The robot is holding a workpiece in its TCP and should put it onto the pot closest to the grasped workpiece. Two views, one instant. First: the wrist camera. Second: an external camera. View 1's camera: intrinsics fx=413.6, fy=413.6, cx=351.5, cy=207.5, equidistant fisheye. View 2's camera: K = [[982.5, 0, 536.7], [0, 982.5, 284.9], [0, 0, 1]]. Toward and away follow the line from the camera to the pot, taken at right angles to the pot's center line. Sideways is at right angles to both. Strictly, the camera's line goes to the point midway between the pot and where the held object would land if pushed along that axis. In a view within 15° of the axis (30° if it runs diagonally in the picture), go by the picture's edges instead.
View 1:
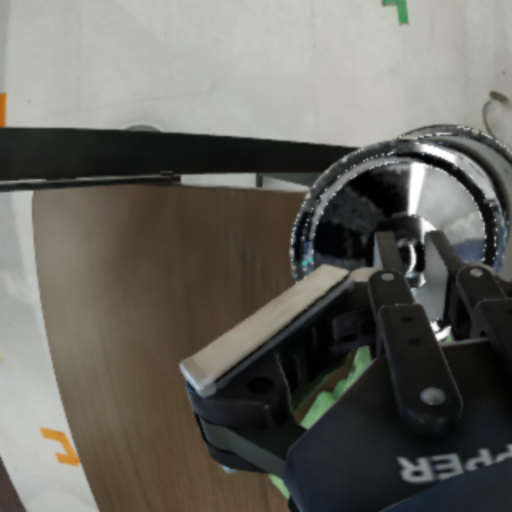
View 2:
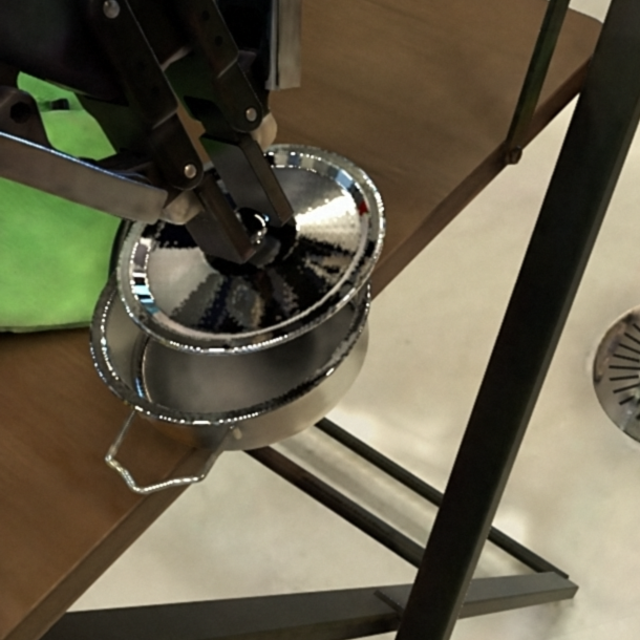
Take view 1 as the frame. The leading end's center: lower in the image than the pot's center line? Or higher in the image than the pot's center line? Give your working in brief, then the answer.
Leading end at (402, 251), pot at (447, 232)
Gap along the axis ≈ 5.2 mm
Pushed straight on, it lands at (400, 248)
Its miss has a component of 15.3 px down in the image
Scale that way ≈ 2.13 px/mm
Offset = 15.3 / 2.13 = 7.2 mm
=> lower
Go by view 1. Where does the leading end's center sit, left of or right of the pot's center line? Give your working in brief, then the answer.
Leading end at (402, 251), pot at (447, 232)
Gap along the axis ≈ 5.2 mm
Pushed straight on, it lands at (400, 248)
Its miss has a component of 46.3 px left
Scale that way ≈ 2.12 px/mm
Offset = 46.3 / 2.12 = 21.8 mm
=> left
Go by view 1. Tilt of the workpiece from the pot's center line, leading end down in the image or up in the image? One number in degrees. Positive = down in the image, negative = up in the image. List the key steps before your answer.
Leading end at (402, 251)
10 mm back along its center line: (407, 257)
If it were straight, that would be at (406, 256)
The difference has a component of 1.3 px down in the image
At about 2.29 px/mm, that's 1.3 / 2.29 = 0.6 mm
Its rear end leans asin(0.6 / 10) = 3° that way, so its leading end points up in the image
=> -3
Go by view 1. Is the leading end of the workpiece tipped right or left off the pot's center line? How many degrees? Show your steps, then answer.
Leading end at (402, 251)
10 mm back along its center line: (407, 257)
If it were straight, that would be at (406, 256)
The difference has a component of 1.2 px right
At about 2.33 px/mm, that's 1.2 / 2.33 = 0.5 mm
Its rear end leans asin(0.5 / 10) = 3° that way, so its leading end points left
=> left, 3°
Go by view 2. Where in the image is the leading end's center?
(254, 245)
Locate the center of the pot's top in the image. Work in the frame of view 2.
(231, 302)
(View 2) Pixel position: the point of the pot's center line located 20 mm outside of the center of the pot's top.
(216, 267)
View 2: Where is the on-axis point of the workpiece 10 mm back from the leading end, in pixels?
(244, 227)
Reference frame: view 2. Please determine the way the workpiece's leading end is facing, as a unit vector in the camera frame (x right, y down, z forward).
[0.10, 0.60, 0.79]
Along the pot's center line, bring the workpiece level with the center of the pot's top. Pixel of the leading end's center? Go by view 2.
(257, 254)
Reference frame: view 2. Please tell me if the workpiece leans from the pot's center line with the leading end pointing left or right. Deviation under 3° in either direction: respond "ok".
right
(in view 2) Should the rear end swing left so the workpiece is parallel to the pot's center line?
no
